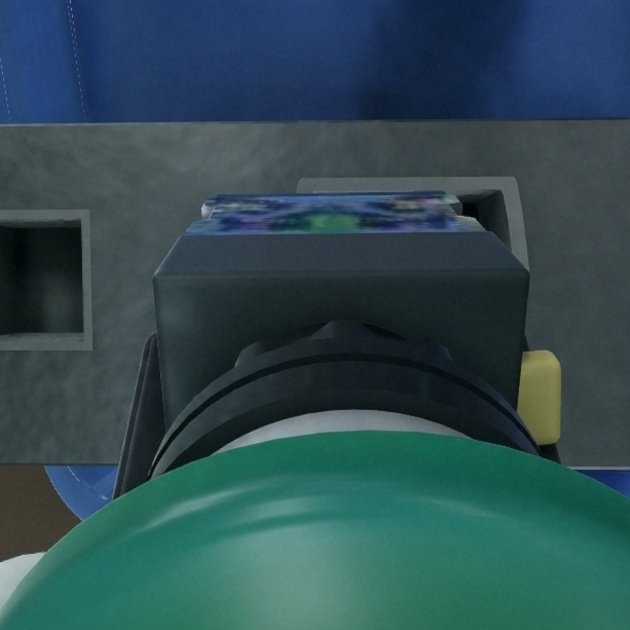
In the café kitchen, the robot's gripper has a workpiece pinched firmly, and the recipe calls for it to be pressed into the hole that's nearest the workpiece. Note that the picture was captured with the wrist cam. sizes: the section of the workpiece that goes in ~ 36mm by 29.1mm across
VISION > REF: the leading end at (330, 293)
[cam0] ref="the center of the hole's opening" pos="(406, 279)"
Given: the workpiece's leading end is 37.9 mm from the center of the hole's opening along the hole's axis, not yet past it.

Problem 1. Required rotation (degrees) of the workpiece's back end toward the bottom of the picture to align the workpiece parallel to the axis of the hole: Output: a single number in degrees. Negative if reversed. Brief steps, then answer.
Leading end at (330, 293)
50 mm back along its center line: (344, 502)
If it were straight, that would be at (331, 305)
The difference has a component of 201.1 px toward the bottom of the picture
At about 13.39 px/mm, that's 201.1 / 13.39 = 15.0 mm
Its back end leans asin(15.0 / 50) = 17° that way, so its leading end points toward the top of the picture
Answer: -17
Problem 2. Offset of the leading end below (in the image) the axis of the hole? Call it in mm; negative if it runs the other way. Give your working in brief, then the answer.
Leading end at (330, 293), hole at (406, 279)
Gap along the axis ≈ 37.9 mm
Pushed straight in, it lands at (330, 289)
Its miss has a component of 10.0 px toward the bottom of the picture
Scale that way ≈ 5.32 px/mm
Offset = 10.0 / 5.32 = 1.9 mm
Answer: +1.9
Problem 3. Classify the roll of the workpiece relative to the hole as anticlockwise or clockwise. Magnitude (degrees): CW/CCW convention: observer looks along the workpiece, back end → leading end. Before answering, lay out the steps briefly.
Across its leading end, its midline runs from (205, 294) to (456, 291)
Matched to the hole, that would run from (205, 293) to (456, 292)
So it's rolled about 0°
Answer: 0°
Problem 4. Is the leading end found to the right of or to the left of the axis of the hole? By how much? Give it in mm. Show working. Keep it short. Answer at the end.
Leading end at (330, 293), hole at (406, 279)
Gap along the axis ≈ 37.9 mm
Pushed straight in, it lands at (330, 289)
Its miss has a component of 75.7 px to the left
Scale that way ≈ 5.32 px/mm
Offset = 75.7 / 5.32 = 14.2 mm
Answer: 14.2 mm left
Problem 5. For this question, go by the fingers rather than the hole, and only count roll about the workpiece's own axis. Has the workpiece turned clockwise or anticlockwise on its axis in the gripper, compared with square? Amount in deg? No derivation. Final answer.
1° clockwise
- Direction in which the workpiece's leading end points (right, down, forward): [0.01, -0.36, 0.93]
